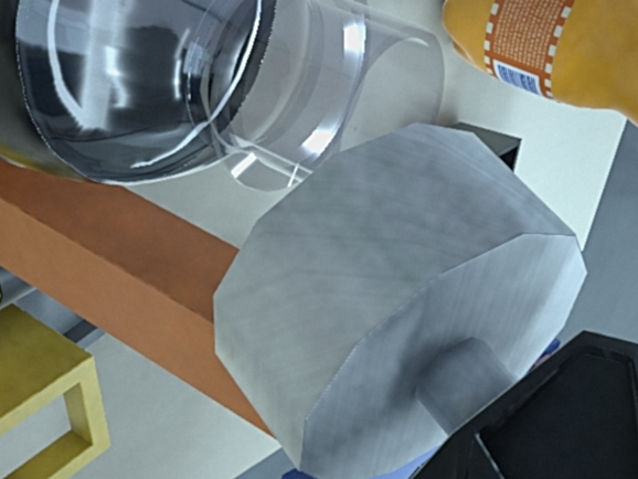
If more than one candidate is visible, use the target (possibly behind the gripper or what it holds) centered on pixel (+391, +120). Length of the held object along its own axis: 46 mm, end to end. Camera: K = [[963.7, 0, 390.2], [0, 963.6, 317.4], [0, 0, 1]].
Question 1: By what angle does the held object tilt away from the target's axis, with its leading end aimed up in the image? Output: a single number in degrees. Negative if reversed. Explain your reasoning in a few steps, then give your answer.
Leading end at (357,258)
20 mm back along its center line: (461,381)
If it were straight, that would be at (503,332)
The difference has a component of 59.9 px down in the image
At about 9.18 px/mm, that's 59.9 / 9.18 = 6.5 mm
Its tail end leans asin(6.5 / 20) = 19° that way, so its leading end points up in the image
Final answer: 19
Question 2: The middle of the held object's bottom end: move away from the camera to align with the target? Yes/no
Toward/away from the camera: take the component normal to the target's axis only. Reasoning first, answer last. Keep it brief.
Leading end at (357,258), target at (391,120)
Gap along the axis ≈ 10.4 mm
Pushed straight on, it lands at (289,224)
Its miss has a component of 50.2 px toward the camera
Scale that way ≈ 4.06 px/mm
Offset = 50.2 / 4.06 = 12.4 mm
Final answer: Yes
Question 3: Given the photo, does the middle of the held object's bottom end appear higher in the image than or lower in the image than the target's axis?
Lower
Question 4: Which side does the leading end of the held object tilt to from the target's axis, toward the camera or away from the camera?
Away
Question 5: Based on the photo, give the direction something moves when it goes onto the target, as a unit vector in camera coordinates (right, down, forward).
[-0.81, -0.43, 0.41]
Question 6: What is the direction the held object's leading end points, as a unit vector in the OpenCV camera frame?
[-0.58, -0.69, 0.44]
